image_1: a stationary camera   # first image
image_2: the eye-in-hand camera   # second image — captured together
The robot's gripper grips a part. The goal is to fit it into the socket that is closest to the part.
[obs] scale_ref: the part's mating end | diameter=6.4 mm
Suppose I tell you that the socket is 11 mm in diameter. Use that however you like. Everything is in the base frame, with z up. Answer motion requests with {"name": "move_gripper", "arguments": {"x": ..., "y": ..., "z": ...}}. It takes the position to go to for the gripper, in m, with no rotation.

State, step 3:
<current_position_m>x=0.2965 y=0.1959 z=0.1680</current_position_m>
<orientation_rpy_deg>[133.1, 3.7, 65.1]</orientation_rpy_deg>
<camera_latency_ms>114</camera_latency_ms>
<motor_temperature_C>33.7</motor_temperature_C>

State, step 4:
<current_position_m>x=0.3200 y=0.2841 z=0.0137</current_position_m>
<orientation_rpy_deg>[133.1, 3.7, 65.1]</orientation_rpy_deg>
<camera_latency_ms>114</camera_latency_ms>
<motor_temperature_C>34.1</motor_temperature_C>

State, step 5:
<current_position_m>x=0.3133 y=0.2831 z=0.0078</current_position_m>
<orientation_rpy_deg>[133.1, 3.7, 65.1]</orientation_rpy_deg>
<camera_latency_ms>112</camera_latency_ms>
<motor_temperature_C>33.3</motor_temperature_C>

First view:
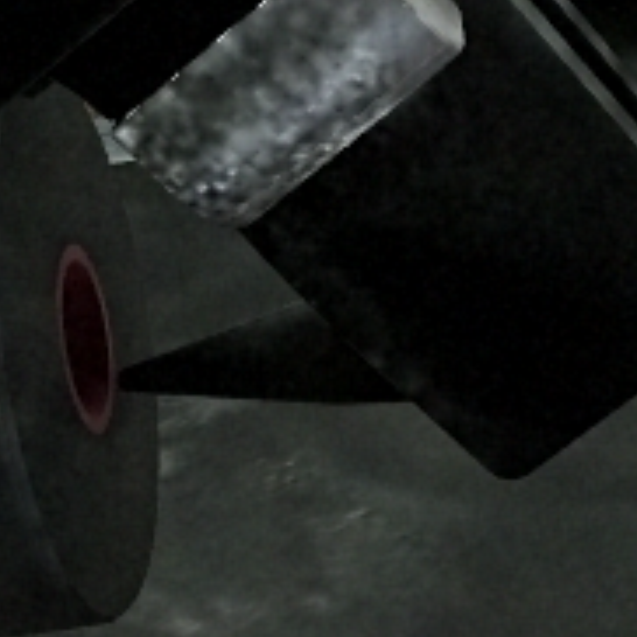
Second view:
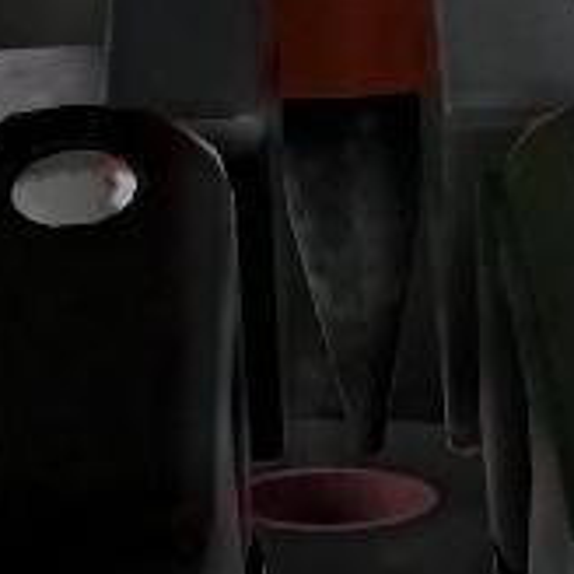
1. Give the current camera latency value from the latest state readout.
112 ms

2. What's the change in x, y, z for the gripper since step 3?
x=0.0168 y=0.0872 z=-0.1602
